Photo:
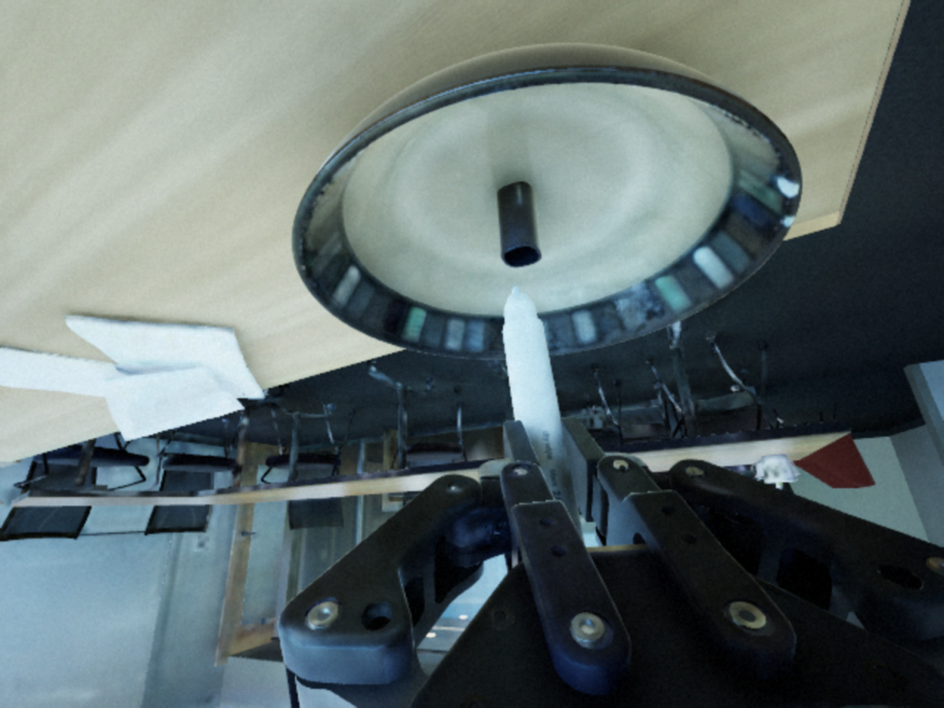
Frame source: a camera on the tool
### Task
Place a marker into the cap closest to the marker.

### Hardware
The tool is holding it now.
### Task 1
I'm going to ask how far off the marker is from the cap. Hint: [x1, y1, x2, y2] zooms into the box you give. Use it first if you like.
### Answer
[450, 230, 600, 380]
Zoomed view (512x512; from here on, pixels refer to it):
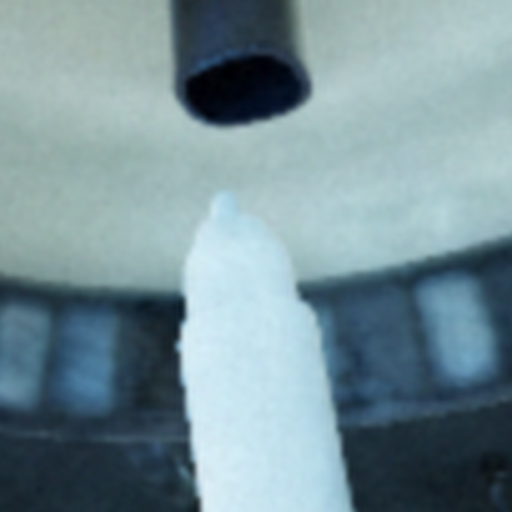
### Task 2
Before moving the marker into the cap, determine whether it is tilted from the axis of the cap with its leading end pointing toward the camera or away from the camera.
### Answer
away
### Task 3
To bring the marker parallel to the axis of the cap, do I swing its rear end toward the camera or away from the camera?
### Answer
away
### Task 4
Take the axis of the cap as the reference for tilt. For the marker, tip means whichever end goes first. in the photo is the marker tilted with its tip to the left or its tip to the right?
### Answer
left
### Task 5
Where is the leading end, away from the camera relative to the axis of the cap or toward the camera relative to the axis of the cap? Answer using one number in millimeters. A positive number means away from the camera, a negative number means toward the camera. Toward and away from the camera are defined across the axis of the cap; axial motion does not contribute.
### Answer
14
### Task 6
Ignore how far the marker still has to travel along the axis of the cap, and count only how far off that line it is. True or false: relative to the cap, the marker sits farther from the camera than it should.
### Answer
True
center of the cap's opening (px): [243, 90]
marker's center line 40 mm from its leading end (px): [263, 433]
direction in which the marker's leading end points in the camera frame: [-0.07, -0.84, 0.54]
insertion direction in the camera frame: [-0.04, -0.94, 0.35]
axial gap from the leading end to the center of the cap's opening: 8 mm
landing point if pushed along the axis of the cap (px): [219, 145]
